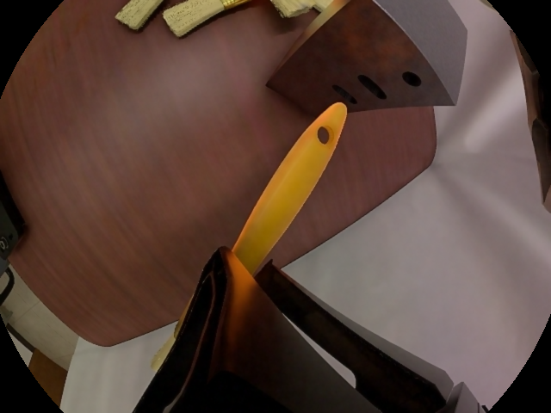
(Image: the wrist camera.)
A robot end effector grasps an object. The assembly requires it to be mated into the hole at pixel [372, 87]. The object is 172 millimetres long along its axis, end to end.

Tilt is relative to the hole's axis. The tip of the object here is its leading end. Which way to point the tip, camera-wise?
Toward the camera.
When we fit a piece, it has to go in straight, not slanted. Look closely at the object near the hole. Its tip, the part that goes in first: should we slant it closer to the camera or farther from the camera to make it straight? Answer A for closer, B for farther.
A
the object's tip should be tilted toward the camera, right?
yes
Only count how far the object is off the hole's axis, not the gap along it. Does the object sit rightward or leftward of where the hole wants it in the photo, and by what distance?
Leftward, 8.0 mm
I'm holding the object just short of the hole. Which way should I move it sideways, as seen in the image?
Right.
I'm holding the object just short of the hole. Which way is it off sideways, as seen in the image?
Left.
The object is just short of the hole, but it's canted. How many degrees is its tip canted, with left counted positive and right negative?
-3°
